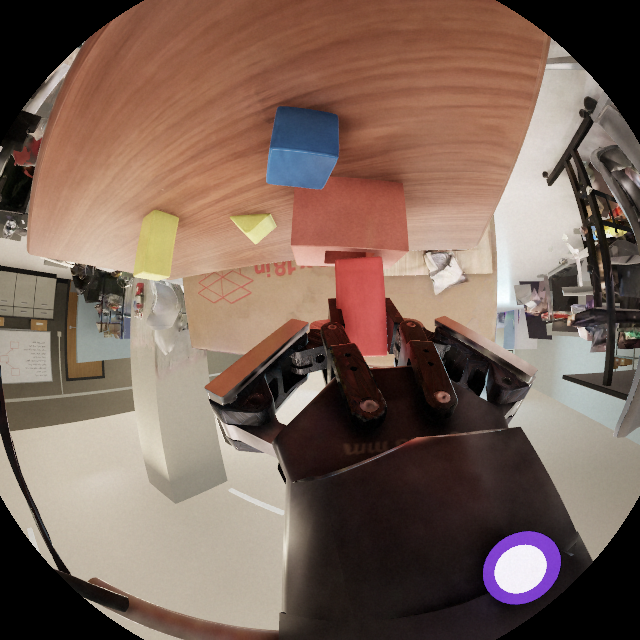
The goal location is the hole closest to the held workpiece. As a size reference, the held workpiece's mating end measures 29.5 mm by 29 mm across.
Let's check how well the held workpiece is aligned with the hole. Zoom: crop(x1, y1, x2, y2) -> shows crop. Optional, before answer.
crop(280, 190, 490, 400)
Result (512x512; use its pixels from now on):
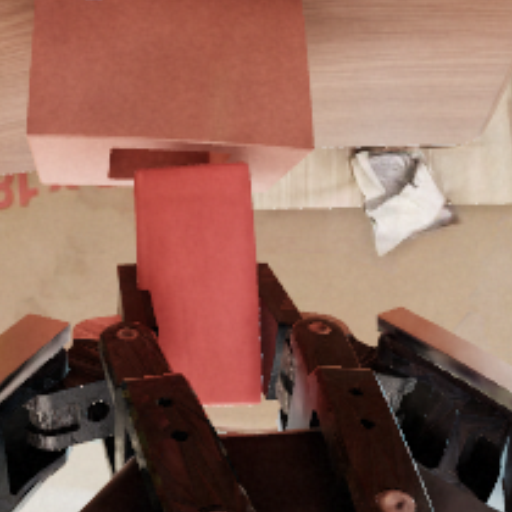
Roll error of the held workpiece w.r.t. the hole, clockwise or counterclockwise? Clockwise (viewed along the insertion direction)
counterclockwise
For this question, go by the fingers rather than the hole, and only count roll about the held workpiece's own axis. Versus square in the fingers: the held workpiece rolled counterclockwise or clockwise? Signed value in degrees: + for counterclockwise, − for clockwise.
13
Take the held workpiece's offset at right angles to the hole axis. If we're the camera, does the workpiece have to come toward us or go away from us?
away from us
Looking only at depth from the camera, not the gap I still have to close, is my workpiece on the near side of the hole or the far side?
It's on the near side.
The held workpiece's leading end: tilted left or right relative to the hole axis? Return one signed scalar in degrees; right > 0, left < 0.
-3
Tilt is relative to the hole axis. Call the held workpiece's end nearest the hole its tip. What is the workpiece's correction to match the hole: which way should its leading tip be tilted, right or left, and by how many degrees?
Right, 3 degrees
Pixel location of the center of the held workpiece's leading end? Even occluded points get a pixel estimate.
(194, 178)
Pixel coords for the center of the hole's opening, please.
(164, 166)
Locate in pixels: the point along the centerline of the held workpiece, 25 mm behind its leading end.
(199, 269)
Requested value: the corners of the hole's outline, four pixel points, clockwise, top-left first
(110, 147), (232, 153), (209, 183), (107, 179)
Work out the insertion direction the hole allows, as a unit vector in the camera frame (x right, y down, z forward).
[0.03, -1.00, 0.04]
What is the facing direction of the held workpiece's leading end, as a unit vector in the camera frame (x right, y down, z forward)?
[-0.03, -1.00, 0.05]
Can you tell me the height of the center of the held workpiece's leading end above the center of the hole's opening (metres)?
0.0059 m
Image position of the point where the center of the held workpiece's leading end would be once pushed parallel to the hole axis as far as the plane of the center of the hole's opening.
(194, 157)
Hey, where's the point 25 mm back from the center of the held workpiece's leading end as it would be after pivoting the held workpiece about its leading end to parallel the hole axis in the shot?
(193, 269)
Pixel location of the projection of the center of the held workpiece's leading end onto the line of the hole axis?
(164, 186)
